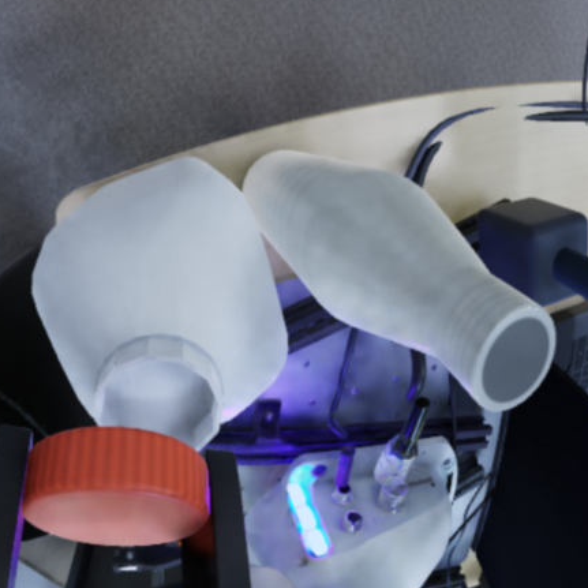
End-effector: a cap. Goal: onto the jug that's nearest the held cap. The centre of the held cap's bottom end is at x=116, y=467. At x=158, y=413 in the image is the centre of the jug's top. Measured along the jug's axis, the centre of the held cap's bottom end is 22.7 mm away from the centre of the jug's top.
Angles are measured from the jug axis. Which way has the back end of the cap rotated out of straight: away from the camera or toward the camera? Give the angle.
Away from the camera, 23°
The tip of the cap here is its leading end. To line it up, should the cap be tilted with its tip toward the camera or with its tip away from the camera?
Tilt it 23° with its tip away from the camera.
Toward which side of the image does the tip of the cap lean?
Left
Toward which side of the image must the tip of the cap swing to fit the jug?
Right
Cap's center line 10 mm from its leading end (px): x=113, y=510
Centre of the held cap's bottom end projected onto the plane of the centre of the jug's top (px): x=126, y=410
